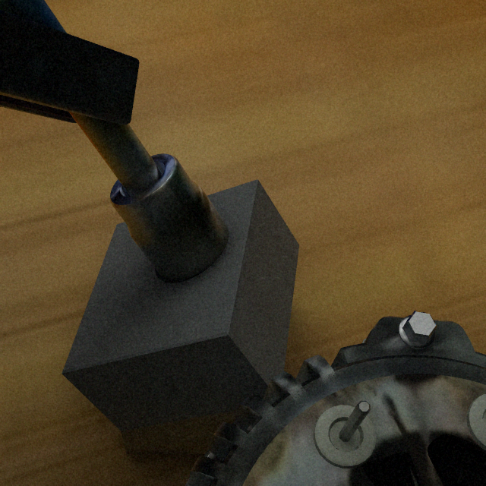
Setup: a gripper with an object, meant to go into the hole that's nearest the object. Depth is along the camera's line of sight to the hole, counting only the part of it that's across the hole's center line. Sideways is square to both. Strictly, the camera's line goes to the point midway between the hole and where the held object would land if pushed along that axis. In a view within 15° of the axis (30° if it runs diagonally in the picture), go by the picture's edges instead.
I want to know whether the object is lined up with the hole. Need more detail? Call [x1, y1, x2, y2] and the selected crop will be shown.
[30, 90, 290, 350]
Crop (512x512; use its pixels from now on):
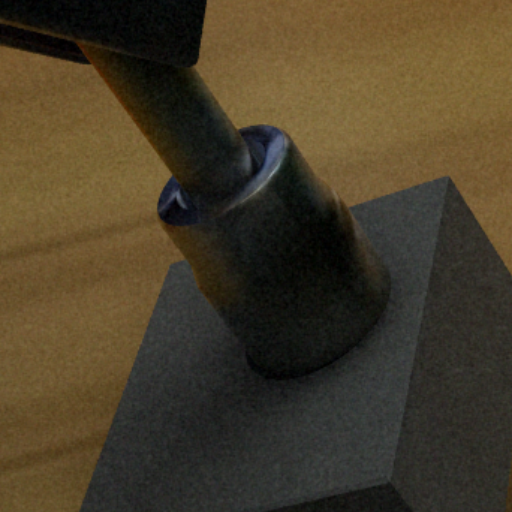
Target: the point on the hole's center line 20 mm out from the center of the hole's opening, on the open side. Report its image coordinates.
(261, 242)
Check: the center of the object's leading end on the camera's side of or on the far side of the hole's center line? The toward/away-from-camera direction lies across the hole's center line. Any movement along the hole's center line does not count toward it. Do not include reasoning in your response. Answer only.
camera's side
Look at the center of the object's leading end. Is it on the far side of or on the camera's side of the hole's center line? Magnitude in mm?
camera's side, 1.6 mm
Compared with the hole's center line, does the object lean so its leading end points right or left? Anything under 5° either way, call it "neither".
neither
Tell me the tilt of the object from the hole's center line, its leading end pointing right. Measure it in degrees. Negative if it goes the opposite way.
-1
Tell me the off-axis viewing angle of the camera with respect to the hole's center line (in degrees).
57°
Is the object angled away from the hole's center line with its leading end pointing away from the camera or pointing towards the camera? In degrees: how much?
towards, 1°
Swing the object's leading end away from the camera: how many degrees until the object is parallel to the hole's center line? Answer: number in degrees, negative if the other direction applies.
1
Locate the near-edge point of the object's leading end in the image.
(349, 351)
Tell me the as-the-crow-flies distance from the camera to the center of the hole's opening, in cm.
29.3 cm
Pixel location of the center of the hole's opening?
(316, 316)
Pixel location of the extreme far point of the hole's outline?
(290, 280)
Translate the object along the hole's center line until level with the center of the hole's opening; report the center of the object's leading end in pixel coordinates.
(323, 317)
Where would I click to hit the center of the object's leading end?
(321, 314)
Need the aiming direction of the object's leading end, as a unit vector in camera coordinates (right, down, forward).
[0.46, 0.69, 0.56]
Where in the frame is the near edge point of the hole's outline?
(345, 354)
